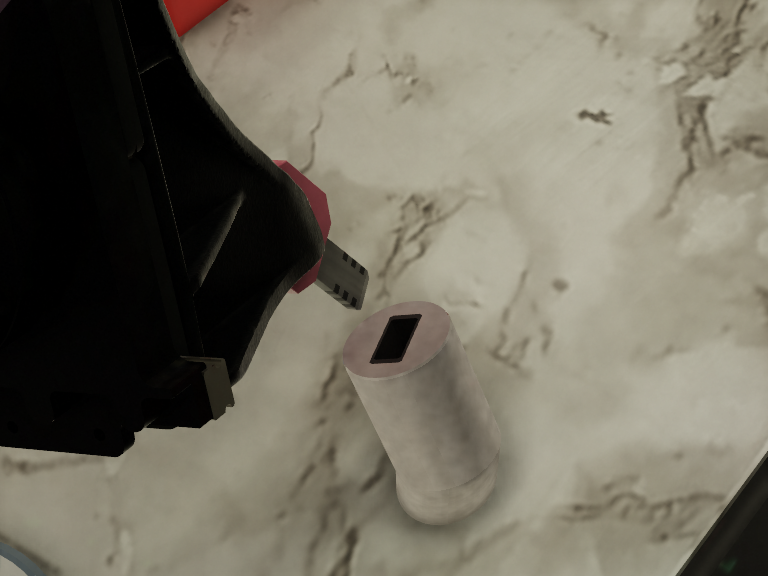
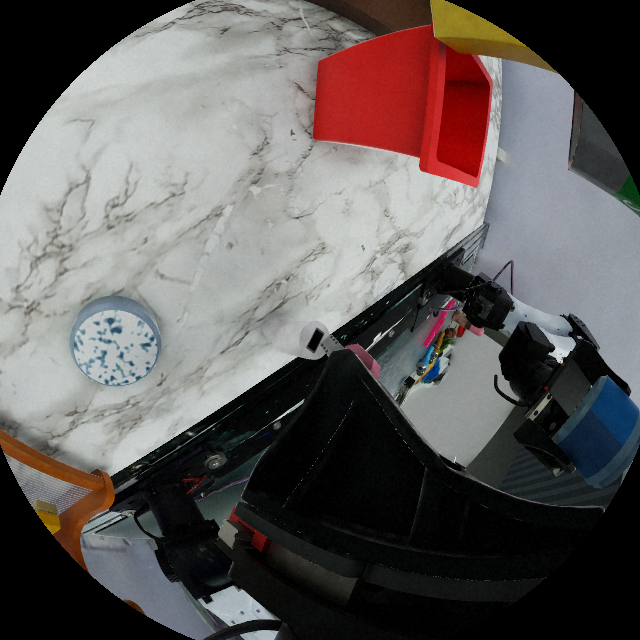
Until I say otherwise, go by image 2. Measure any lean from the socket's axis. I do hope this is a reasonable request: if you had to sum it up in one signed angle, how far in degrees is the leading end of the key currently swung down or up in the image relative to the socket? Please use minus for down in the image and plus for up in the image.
+23°

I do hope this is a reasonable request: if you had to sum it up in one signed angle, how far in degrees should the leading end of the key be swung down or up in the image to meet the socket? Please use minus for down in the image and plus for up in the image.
-23°

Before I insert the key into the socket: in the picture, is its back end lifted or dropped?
Dropped

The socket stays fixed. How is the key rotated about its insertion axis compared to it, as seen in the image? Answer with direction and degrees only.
clockwise 8 degrees

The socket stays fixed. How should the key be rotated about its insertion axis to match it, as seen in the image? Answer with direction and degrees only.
counterclockwise 8 degrees

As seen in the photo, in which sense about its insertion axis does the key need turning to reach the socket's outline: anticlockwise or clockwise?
anticlockwise

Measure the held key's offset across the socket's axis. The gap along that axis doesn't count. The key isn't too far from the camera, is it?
No, it isn't.

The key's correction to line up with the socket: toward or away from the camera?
Away

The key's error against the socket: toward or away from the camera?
Toward

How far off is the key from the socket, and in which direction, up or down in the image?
1.4 mm up

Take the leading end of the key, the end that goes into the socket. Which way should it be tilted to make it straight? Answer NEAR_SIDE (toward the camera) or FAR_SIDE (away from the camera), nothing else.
NEAR_SIDE

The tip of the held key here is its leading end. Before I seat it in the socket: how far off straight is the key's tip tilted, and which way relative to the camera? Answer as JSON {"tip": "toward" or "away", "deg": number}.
{"tip": "away", "deg": 14}

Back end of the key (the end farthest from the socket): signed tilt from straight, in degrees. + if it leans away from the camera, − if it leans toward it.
-14°
